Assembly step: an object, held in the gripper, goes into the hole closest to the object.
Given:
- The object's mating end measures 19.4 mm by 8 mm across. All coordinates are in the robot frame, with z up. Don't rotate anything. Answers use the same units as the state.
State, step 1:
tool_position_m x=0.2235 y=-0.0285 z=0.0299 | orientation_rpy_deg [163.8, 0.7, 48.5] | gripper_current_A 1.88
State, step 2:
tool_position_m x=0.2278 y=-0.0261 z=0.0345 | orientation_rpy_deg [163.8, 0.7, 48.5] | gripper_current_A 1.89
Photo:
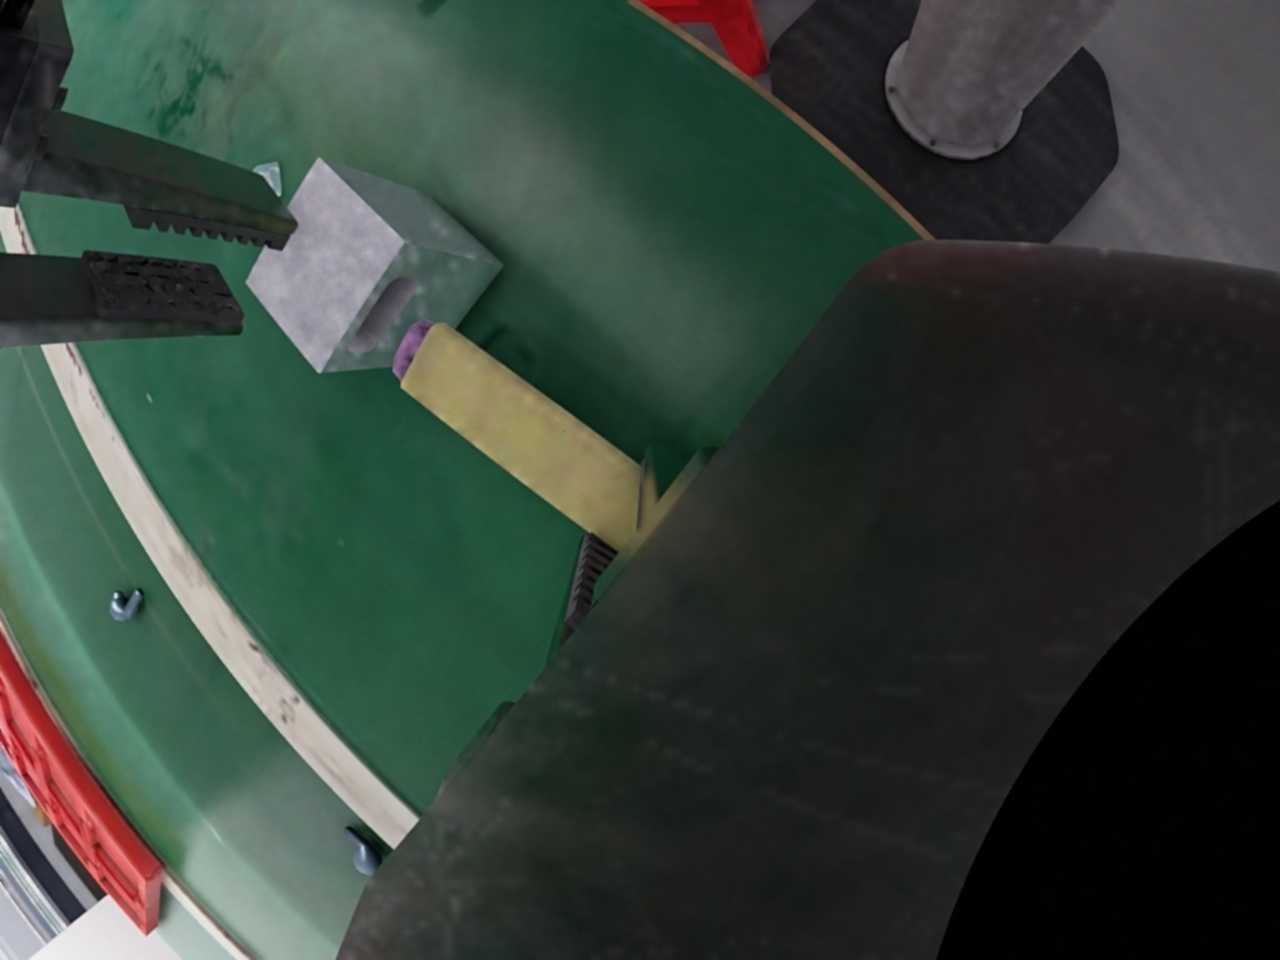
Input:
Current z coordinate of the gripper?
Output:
0.0345
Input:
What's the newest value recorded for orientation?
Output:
[163.8, 0.7, 48.5]
